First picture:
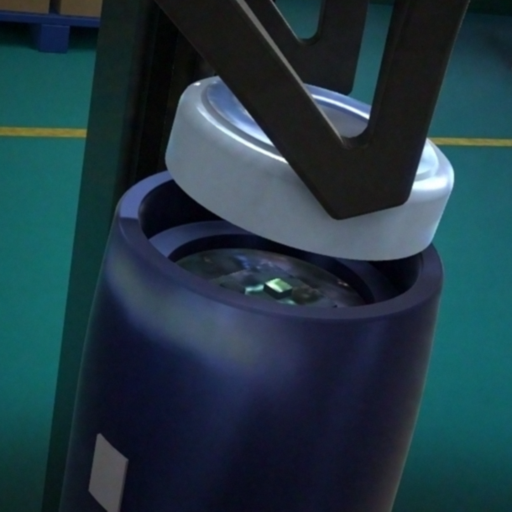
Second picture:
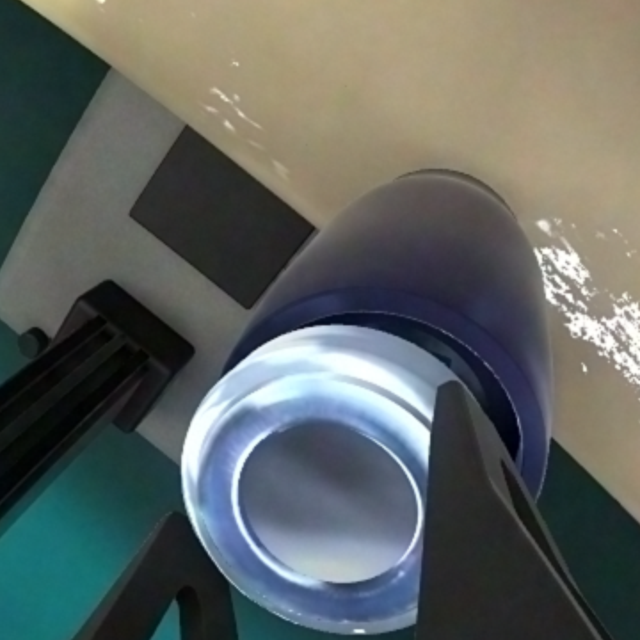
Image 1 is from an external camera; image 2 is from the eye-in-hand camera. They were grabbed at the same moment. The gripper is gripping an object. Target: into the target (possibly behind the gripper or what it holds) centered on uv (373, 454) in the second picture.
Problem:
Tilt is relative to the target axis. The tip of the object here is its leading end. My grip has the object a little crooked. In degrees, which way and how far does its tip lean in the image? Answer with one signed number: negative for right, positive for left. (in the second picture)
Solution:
-4°

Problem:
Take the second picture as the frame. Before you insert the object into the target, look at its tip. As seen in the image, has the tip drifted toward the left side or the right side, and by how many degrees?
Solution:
The right side, 4 degrees

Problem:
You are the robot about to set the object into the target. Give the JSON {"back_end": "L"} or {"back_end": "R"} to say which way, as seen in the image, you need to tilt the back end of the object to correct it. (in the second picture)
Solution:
{"back_end": "R"}

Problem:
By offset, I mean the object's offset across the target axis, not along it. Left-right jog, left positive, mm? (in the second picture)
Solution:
-4 mm

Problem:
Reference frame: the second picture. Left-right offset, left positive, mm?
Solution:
4 mm

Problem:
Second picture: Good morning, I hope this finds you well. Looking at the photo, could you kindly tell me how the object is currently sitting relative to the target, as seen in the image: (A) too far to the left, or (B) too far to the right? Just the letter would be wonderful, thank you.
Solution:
A

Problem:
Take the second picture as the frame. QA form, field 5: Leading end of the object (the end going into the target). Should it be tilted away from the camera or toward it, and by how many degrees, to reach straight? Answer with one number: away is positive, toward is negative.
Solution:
-4°

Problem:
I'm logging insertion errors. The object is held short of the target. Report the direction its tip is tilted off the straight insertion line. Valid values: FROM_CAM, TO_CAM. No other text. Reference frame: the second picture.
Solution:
FROM_CAM
